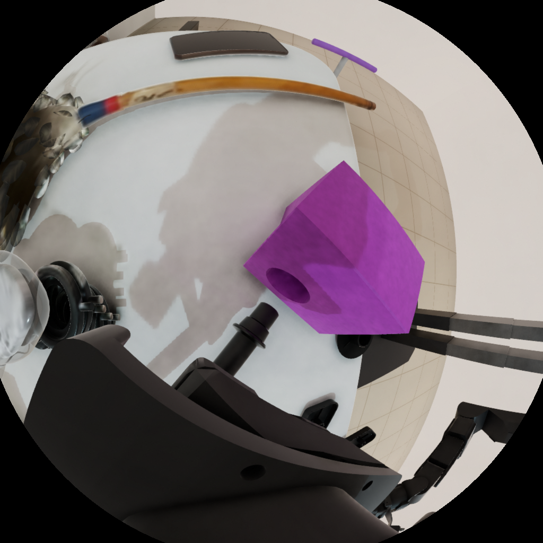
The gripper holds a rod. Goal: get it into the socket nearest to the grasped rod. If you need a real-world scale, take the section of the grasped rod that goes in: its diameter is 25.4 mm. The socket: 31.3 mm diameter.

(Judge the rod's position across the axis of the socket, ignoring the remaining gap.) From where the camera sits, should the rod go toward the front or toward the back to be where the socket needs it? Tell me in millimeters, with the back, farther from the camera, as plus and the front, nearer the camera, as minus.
-17 mm
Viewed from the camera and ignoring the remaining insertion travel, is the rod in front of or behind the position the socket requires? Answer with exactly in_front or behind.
behind
